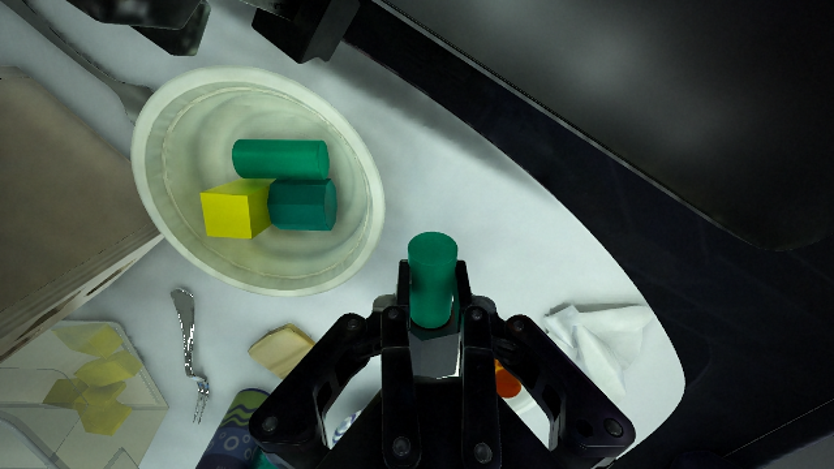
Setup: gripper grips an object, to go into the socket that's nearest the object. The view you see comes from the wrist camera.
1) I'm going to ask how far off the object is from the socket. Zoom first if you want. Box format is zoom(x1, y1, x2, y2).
zoom(340, 180, 500, 340)
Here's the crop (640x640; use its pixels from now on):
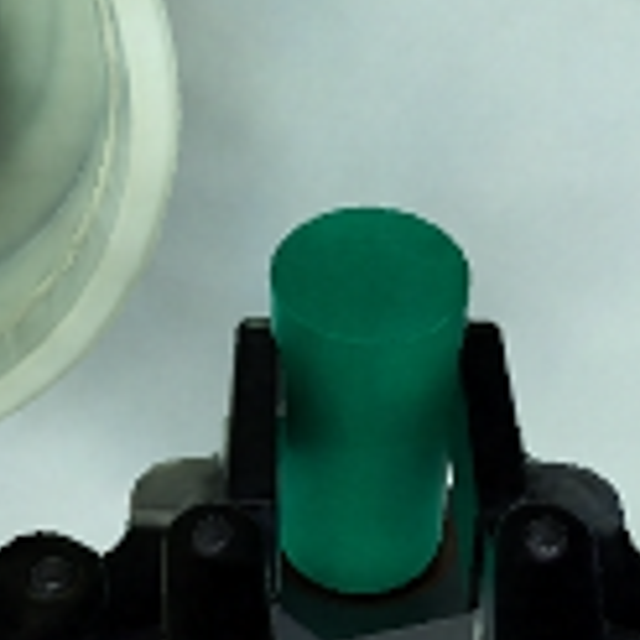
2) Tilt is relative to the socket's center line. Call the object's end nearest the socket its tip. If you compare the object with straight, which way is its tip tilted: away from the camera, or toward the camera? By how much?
Away from the camera, 12 degrees
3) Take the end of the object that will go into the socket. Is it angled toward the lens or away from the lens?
Away from the lens
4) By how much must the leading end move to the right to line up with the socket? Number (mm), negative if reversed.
0.3
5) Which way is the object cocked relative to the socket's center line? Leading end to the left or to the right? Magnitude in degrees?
0°
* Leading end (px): (359, 522)
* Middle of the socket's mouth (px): (360, 536)
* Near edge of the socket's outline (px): (357, 602)
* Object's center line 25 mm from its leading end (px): (363, 428)
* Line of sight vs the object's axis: 36°
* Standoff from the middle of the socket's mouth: 3.6 mm
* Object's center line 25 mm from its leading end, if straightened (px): (364, 405)
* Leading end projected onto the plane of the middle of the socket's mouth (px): (358, 538)
